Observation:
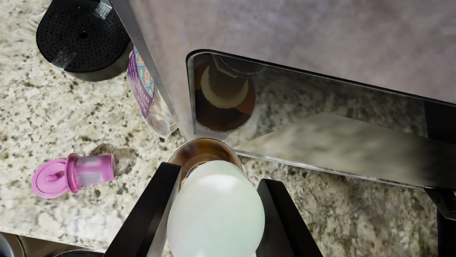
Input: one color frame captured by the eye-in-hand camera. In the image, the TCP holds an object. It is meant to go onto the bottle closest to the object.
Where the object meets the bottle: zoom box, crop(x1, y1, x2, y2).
crop(150, 127, 280, 257)
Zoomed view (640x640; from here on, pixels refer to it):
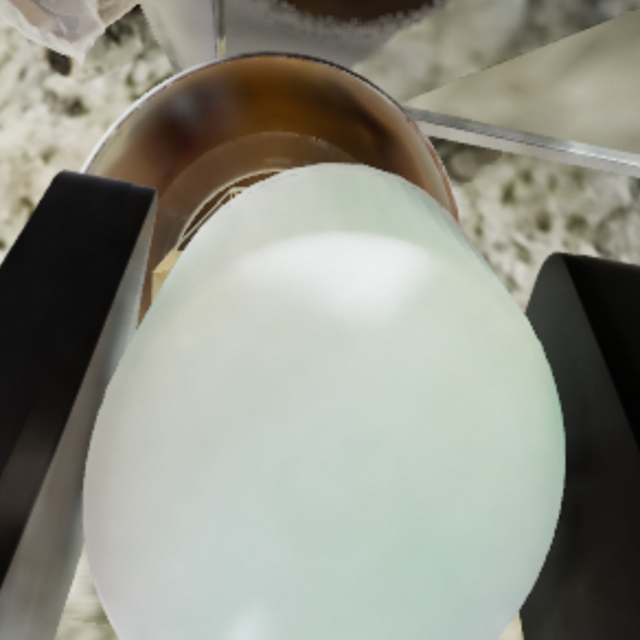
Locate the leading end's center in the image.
[325, 337]
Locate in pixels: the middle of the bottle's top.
[284, 320]
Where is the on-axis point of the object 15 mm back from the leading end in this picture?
[338, 404]
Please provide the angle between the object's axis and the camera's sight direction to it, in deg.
18
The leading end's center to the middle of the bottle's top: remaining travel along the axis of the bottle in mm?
Unclear from nearly end-on: probably 1 to 12 mm. A side view would help.
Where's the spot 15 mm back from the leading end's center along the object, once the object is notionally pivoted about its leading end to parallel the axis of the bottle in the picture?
[346, 375]
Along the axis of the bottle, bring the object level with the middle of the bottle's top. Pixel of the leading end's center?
[321, 329]
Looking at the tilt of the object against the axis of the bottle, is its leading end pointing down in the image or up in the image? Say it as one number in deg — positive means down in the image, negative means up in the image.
-7
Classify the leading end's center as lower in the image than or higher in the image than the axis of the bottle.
lower
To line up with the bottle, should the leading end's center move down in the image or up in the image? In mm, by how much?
1 mm up
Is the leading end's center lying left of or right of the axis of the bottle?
right
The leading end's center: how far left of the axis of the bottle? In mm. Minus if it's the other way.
-3
